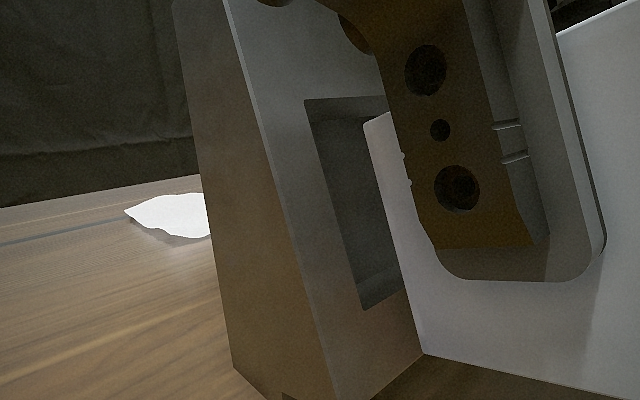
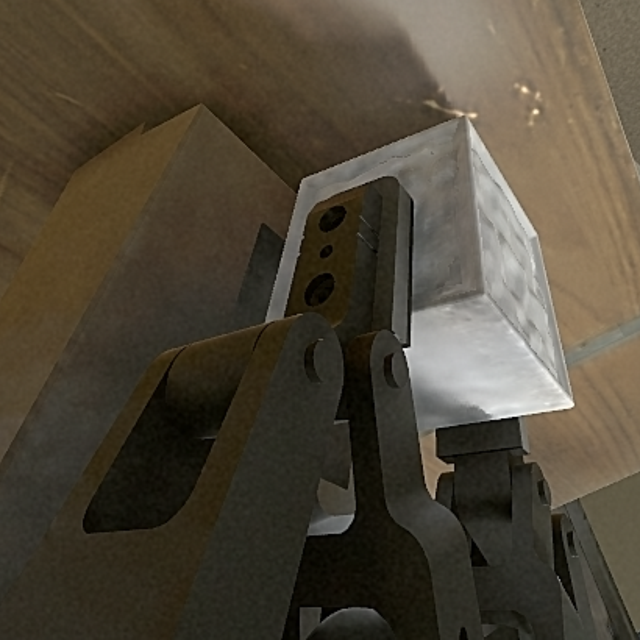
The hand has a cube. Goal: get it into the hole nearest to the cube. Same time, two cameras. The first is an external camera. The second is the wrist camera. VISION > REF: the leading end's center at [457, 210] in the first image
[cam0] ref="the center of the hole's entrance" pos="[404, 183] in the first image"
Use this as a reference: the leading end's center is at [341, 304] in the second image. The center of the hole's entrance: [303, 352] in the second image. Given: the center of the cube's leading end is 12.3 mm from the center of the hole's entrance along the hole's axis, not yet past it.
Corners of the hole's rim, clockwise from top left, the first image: [302, 99], [433, 92], [476, 243], [363, 312]
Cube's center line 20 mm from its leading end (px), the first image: [540, 198]
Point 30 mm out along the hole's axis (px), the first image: [512, 155]
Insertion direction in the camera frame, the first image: [-0.60, 0.17, 0.78]
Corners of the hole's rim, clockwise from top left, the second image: [262, 221], [366, 310], [348, 490], [197, 422]
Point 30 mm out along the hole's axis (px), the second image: [397, 330]
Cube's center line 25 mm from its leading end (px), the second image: [420, 283]
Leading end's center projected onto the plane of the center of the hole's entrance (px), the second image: [306, 313]
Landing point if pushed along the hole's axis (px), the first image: [418, 217]
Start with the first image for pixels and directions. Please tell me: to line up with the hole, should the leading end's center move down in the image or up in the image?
Up
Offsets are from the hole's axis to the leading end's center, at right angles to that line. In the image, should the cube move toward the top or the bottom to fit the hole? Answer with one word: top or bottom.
top
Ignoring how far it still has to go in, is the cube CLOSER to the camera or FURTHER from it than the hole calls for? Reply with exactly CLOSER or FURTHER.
FURTHER
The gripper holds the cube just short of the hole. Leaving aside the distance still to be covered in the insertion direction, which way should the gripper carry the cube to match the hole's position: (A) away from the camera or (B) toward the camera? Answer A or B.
B
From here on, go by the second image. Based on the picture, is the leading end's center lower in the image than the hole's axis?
No
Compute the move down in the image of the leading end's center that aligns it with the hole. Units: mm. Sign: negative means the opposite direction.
+10
